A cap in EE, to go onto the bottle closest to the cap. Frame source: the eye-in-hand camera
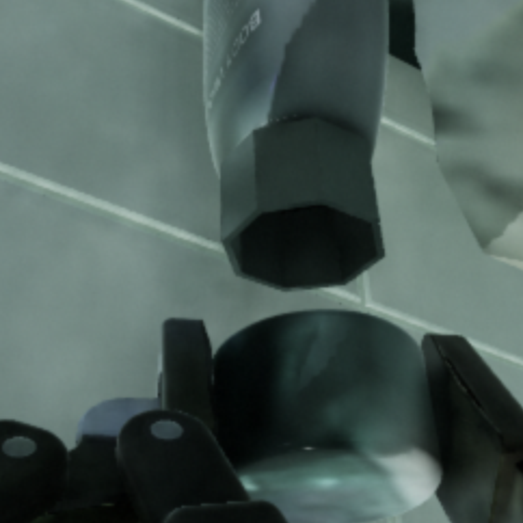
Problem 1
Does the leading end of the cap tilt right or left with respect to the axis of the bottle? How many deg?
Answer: 0 deg

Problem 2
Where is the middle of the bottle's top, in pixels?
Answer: (304, 249)

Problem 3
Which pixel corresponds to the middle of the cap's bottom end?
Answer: (313, 358)

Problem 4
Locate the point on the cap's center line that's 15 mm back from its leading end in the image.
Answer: (321, 441)

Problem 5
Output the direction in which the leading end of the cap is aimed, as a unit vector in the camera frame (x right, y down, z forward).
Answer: [0.05, -0.79, 0.61]

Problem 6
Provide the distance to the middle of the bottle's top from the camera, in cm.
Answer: 17.7 cm

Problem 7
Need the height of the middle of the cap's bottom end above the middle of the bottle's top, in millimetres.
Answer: 24.5
